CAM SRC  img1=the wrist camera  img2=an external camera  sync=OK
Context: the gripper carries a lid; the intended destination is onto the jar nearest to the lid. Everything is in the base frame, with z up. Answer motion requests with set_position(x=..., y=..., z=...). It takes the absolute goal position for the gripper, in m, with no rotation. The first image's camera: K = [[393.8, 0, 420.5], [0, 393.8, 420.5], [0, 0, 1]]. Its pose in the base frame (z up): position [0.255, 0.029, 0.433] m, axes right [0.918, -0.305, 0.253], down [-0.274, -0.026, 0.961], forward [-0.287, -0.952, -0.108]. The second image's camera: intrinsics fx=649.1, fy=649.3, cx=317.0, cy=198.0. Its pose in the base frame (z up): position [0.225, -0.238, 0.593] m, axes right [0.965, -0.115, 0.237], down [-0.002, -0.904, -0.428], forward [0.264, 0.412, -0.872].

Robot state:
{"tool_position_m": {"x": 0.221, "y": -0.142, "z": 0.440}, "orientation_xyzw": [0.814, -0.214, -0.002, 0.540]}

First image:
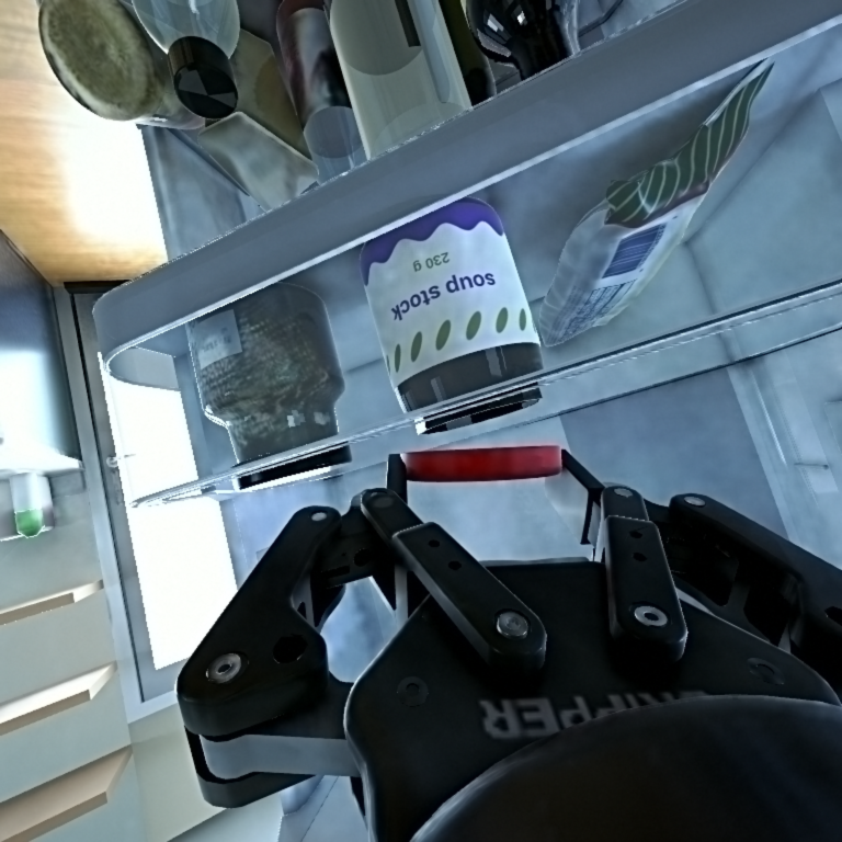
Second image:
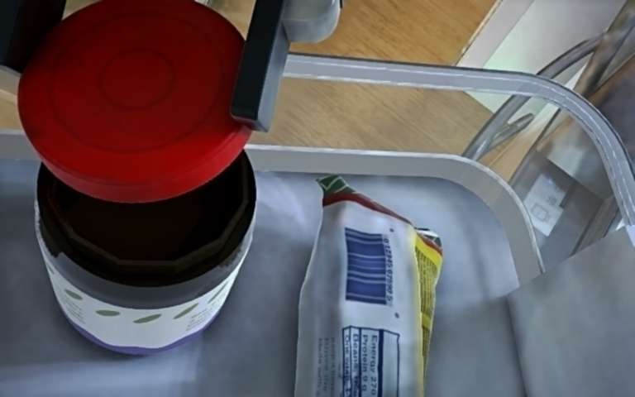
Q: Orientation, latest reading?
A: [0.814, -0.214, -0.002, 0.540]

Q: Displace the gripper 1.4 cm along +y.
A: set_position(x=0.221, y=-0.128, z=0.440)
